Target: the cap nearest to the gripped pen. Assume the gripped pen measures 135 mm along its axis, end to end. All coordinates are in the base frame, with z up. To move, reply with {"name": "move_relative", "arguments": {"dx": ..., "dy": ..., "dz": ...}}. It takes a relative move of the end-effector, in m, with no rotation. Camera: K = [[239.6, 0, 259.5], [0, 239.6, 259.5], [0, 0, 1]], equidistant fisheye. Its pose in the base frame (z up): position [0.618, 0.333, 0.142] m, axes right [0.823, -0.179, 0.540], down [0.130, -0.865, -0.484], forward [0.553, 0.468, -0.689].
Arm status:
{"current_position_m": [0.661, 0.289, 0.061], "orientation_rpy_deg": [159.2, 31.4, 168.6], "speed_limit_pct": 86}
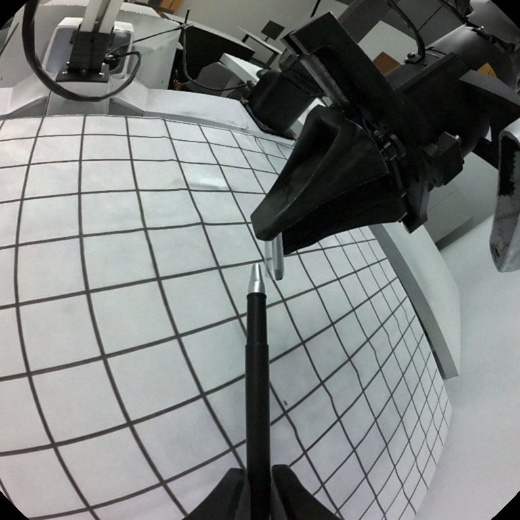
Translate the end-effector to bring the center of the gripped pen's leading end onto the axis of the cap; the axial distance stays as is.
{"name": "move_relative", "arguments": {"dx": 0.012, "dy": -0.003, "dz": -0.003}}
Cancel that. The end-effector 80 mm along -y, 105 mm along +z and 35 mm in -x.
{"name": "move_relative", "arguments": {"dx": -0.035, "dy": -0.080, "dz": 0.105}}
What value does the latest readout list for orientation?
[159.2, 31.4, 168.6]
